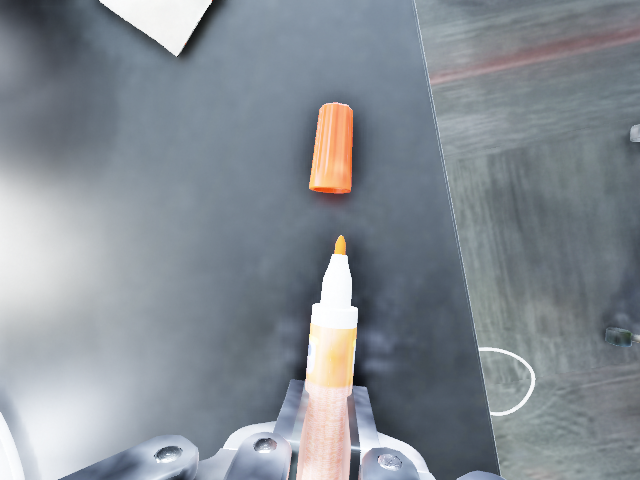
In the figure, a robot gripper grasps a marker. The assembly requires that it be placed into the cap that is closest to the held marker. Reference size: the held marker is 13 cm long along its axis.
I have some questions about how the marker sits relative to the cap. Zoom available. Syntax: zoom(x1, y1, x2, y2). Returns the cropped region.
zoom(260, 160, 420, 320)
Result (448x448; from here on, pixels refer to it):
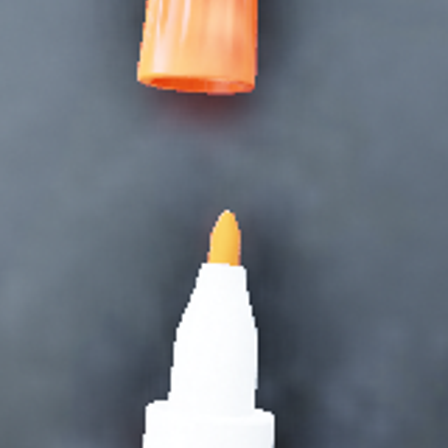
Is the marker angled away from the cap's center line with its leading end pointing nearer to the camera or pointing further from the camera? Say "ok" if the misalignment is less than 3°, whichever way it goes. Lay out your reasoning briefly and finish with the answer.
Leading end at (228, 210)
20 mm back along its center line: (214, 369)
If it were straight, that would be at (215, 367)
The difference has a component of 3.0 px nearer to the camera
At about 1.51 px/mm, that's 3.0 / 1.51 = 2.0 mm
Its tail end leans asin(2.0 / 20) = 6° that way, so its leading end points further from the camera
=> further
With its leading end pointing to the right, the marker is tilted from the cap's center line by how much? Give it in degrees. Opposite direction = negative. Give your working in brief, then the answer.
Leading end at (228, 210)
20 mm back along its center line: (214, 369)
If it were straight, that would be at (215, 367)
The difference has a component of 1.1 px to the left
At about 7.94 px/mm, that's 1.1 / 7.94 = 0.1 mm
Its tail end leans asin(0.1 / 20) = 0° that way
=> 0
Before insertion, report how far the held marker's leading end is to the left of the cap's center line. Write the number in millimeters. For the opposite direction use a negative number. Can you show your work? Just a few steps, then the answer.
Leading end at (228, 210), cap at (195, 85)
Gap along the axis ≈ 15.0 mm
Pushed straight in, it lands at (237, 92)
Its miss has a component of 42.0 px to the right
Scale that way ≈ 8.06 px/mm
Offset = 42.0 / 8.06 = 5.2 mm
=> -5.2
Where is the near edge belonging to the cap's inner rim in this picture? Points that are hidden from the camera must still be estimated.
(195, 78)
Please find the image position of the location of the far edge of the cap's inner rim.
(196, 90)
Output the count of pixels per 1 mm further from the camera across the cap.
1.1
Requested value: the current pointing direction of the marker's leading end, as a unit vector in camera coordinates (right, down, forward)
[0.09, -0.99, 0.07]
